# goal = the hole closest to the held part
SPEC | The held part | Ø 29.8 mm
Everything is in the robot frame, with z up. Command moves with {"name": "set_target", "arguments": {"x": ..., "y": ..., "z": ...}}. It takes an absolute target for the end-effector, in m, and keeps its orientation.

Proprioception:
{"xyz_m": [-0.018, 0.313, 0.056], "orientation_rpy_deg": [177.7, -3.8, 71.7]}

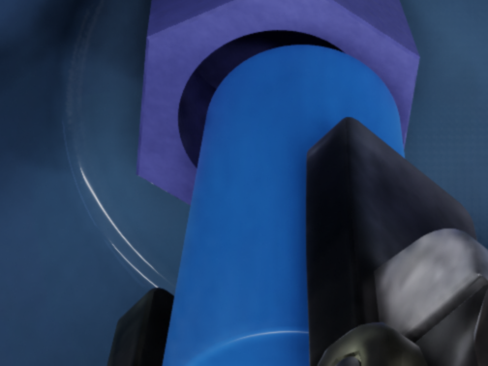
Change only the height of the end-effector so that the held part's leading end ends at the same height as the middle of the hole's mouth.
{"name": "set_target", "arguments": {"x": -0.018, "y": 0.313, "z": 0.053}}
